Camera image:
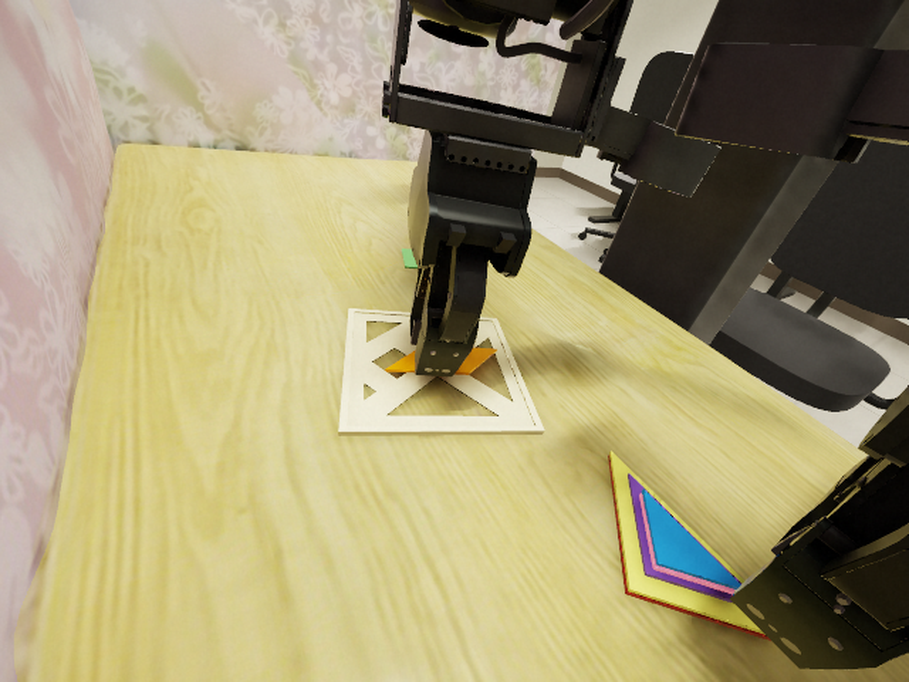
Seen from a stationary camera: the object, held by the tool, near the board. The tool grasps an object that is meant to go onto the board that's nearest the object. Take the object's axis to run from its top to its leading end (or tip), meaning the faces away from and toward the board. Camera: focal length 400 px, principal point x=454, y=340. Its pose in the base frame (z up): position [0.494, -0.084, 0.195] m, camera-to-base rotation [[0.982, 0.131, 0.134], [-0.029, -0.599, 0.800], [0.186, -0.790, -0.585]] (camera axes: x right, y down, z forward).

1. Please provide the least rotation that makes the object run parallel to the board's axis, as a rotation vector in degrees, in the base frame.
[0, 0, 0]
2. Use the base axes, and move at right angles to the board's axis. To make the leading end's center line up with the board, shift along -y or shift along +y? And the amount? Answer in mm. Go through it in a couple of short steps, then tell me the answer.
Move right ≈ -7.0 mm, along [0.99, -0.14, 0.00]
Move farther from the camera ≈ -3.0 mm, along [0.14, 0.99, 0.00]
y: -7.0 × -0.14 + -3.0 × 0.99 = -2.0 mm
Final answer: -y, 2.0 mm
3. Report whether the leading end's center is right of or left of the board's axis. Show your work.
Leading end at x=445, y=360, board at x=434, y=364
Gap along the axis ≈ 3.0 mm
Pushed straight on, it lands at x=444, y=363
Its miss has a component of 9.3 px right
Scale that way ≈ 1.33 px/mm
Offset = 9.3 / 1.33 = 7.0 mm
Final answer: right
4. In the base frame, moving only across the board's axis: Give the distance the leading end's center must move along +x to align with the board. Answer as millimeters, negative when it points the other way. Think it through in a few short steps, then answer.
Move right ≈ -7.0 mm, along [0.99, -0.14, 0.00]
Move farther from the camera ≈ -3.0 mm, along [0.14, 0.99, 0.00]
x: -7.0 × 0.99 + -3.0 × 0.14 = -7.4 mm
Final answer: -7.4
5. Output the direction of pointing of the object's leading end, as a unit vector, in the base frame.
[-0.01, 0.01, -1.00]
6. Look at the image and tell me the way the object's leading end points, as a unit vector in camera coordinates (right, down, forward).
[-0.19, 0.78, 0.59]
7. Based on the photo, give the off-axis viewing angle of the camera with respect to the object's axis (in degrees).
51°
